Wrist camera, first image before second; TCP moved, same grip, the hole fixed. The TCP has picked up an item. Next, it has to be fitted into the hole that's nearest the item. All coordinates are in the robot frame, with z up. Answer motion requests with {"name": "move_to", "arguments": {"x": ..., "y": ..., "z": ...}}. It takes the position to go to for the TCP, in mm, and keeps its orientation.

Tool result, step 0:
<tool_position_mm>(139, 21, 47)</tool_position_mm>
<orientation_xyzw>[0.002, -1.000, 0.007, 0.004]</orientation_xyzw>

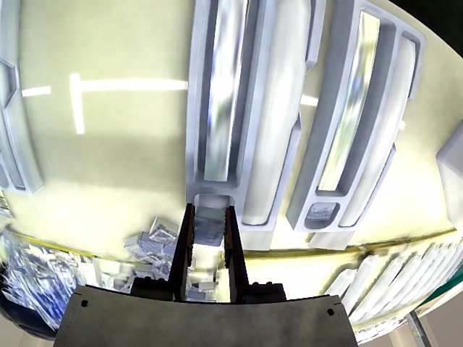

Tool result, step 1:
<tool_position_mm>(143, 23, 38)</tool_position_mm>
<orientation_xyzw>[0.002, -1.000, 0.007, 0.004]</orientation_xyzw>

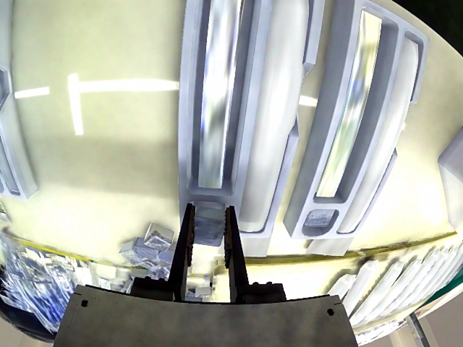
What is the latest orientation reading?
[0.002, -1.000, 0.007, 0.004]
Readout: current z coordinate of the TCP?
38 mm
